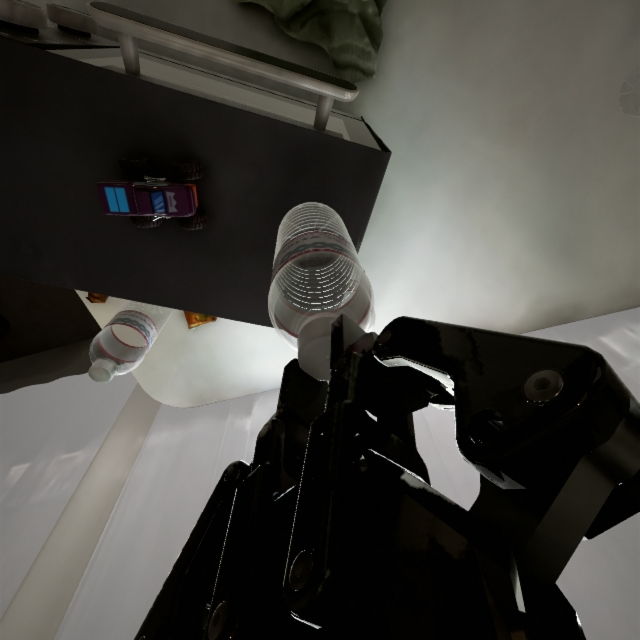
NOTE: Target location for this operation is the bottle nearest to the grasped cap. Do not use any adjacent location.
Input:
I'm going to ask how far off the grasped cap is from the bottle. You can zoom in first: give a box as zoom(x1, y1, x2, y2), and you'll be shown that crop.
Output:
zoom(260, 230, 380, 350)
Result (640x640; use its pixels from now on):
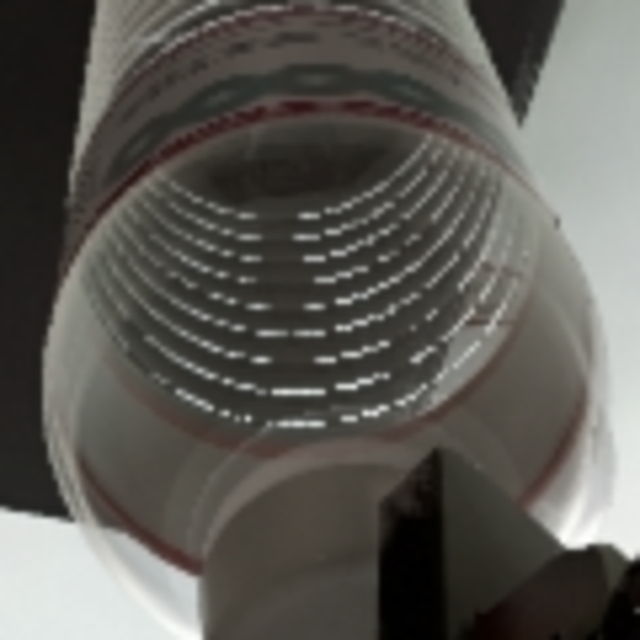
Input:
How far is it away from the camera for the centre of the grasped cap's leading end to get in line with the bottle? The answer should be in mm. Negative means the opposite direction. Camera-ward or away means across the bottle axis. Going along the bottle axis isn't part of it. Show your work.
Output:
Leading end at (354, 599), bottle at (350, 573)
Gap along the axis ≈ 14.9 mm
Pushed straight on, it lands at (343, 511)
Its miss has a component of 62.5 px toward the camera
Scale that way ≈ 8.76 px/mm
Offset = 62.5 / 8.76 = 7.1 mm
So: +7.1
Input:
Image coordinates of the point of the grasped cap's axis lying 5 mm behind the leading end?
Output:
(357, 631)
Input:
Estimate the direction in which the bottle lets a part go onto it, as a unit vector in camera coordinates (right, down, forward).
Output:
[-0.05, -0.51, 0.86]
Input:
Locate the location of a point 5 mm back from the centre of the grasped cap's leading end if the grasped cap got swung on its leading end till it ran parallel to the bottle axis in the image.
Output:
(358, 631)
